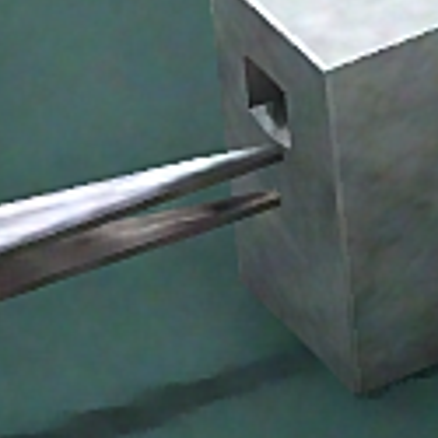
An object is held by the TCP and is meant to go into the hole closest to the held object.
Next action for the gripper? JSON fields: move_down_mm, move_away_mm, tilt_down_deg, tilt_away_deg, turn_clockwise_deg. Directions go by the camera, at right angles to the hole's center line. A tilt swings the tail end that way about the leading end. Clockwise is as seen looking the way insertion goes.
{"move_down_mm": -7.1, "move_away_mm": 2.0, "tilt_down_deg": 5, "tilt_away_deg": -2, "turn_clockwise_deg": -6}
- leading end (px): (279, 174)
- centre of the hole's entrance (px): (267, 103)
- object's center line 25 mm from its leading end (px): (49, 240)
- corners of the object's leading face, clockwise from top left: (275, 142), (283, 152), (282, 206), (274, 196)
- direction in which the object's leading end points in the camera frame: [0.92, -0.26, 0.28]
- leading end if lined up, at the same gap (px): (246, 111)
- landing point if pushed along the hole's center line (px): (299, 166)
